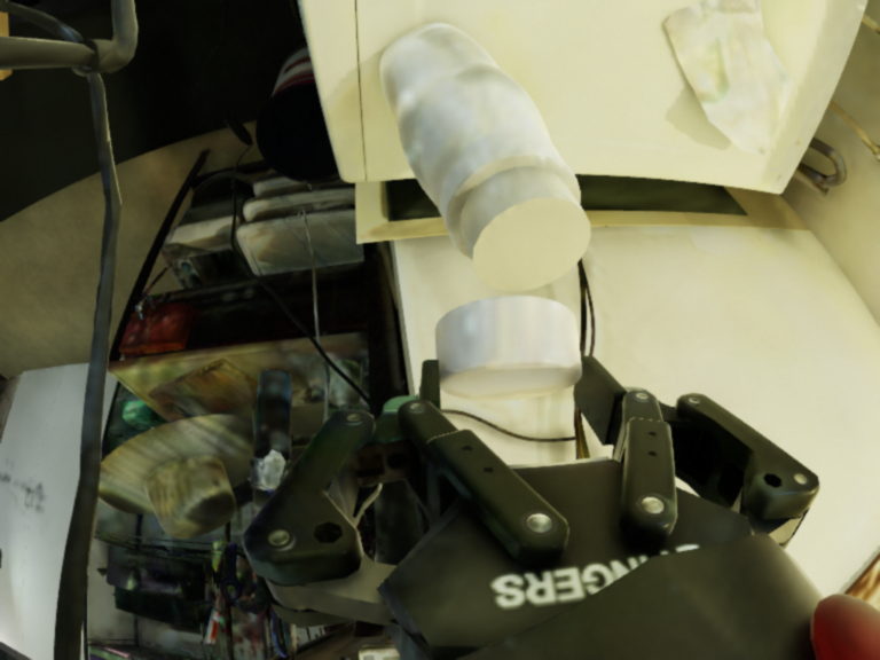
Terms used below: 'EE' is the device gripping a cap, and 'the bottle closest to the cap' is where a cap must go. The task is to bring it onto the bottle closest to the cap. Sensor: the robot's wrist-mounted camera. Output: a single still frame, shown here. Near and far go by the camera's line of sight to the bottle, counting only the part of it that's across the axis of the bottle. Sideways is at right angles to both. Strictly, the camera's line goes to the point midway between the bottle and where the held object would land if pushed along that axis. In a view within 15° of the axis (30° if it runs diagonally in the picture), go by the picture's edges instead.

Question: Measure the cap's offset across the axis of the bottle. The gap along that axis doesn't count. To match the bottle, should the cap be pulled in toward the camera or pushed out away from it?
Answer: Pulled in

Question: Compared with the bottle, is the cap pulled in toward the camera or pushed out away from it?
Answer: Pushed out

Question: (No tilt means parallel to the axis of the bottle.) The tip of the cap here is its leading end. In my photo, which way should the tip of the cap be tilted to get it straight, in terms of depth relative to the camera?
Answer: Away from the camera

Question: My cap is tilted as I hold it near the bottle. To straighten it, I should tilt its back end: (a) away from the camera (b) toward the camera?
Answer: b
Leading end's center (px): [505, 326]
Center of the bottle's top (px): [534, 248]
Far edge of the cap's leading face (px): [520, 348]
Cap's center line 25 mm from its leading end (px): [509, 381]
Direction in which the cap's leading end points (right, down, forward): [-0.01, -0.92, 0.39]
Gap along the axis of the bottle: 22.0 mm
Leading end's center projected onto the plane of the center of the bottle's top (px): [492, 289]
